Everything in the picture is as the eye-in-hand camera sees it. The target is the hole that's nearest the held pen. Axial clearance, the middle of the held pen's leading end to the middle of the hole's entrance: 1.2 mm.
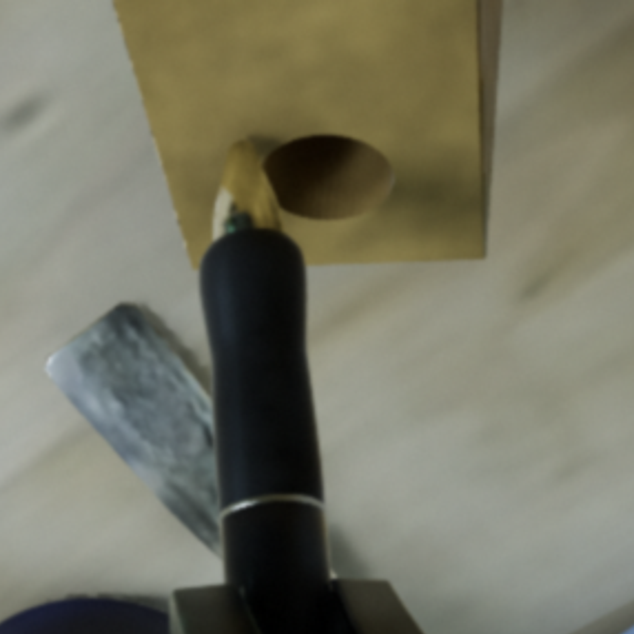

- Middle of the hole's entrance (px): (326, 179)
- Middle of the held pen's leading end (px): (241, 146)
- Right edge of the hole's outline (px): (393, 184)
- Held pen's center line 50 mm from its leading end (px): (274, 547)
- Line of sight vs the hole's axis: 52°
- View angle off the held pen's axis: 56°
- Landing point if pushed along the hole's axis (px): (242, 138)
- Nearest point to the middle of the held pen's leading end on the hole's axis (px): (325, 187)
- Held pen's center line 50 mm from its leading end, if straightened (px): (189, 529)
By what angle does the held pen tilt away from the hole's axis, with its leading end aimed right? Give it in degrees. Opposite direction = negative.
-11
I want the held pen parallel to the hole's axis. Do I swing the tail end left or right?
Left
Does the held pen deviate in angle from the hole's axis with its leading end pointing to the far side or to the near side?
Near side
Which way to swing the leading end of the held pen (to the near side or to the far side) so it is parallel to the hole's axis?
Far side
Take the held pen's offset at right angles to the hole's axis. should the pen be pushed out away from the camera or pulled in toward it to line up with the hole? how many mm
pushed out away from the camera, 6.2 mm
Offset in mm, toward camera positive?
6.2 mm
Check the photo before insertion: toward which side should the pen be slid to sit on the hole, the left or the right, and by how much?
The right, 10.3 mm
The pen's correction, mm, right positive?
10.3 mm
